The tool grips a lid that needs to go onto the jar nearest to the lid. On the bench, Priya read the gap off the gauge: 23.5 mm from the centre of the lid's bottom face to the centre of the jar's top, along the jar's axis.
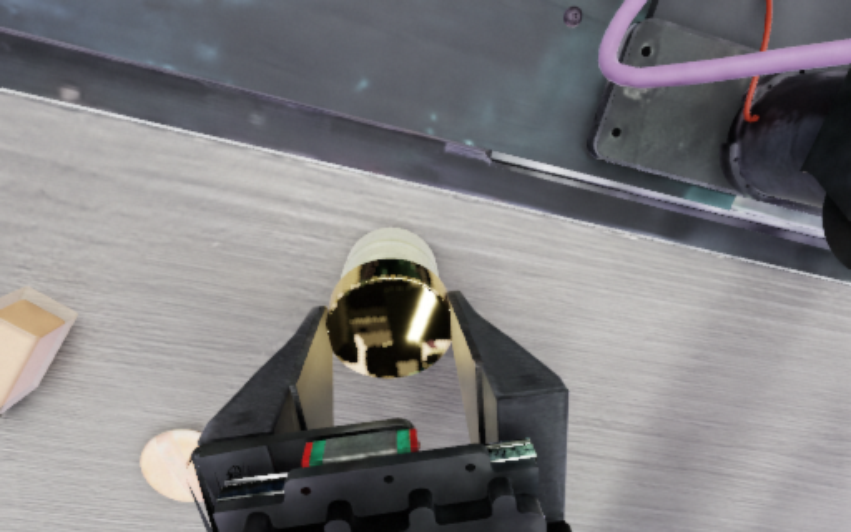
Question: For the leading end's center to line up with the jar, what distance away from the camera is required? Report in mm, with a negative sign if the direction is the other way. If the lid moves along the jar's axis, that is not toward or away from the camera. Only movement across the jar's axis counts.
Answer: 3.6

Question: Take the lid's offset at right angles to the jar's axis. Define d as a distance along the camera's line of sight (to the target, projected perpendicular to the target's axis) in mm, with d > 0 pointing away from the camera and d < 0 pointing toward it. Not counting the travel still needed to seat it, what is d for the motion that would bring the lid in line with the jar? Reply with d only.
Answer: 3.6

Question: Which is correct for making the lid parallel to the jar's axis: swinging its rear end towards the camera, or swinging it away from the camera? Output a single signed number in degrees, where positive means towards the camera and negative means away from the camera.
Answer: 11.2

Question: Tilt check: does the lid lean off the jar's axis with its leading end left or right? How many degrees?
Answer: 3.0 degrees left

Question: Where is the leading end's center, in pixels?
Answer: x=390, y=310

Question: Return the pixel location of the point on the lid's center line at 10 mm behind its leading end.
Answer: x=390, y=324

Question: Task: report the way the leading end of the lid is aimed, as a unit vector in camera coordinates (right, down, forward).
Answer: [-0.08, -0.50, 0.86]

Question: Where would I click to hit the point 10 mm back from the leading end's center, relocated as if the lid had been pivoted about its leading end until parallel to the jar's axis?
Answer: x=389, y=320

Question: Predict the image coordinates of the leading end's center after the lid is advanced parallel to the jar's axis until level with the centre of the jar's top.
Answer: x=391, y=291
